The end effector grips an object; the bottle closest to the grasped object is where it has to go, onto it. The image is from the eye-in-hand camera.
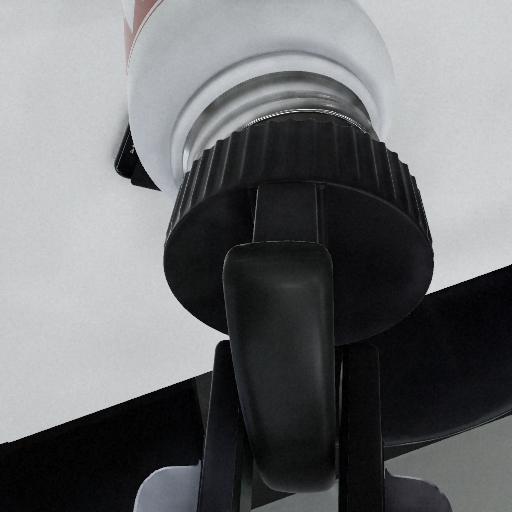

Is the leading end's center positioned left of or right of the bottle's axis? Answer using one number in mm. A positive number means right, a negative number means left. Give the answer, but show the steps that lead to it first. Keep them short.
Leading end at (296, 218), bottle at (288, 192)
Gap along the axis ≈ 11.1 mm
Pushed straight on, it lands at (288, 192)
Its miss has a component of 0.9 px left
Scale that way ≈ 3.39 px/mm
Offset = 0.9 / 3.39 = 0.3 mm
Answer: -0.3
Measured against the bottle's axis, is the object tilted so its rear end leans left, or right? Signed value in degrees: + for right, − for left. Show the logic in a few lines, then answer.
Leading end at (296, 218)
50 mm back along its center line: (294, 378)
If it were straight, that would be at (348, 373)
The difference has a component of 53.0 px left
At about 4.47 px/mm, that's 53.0 / 4.47 = 11.9 mm
Its rear end leans asin(11.9 / 50) = 14° that way, so its leading end points right
Answer: -14
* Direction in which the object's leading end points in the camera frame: [0.06, -0.76, 0.65]
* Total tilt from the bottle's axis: 14°
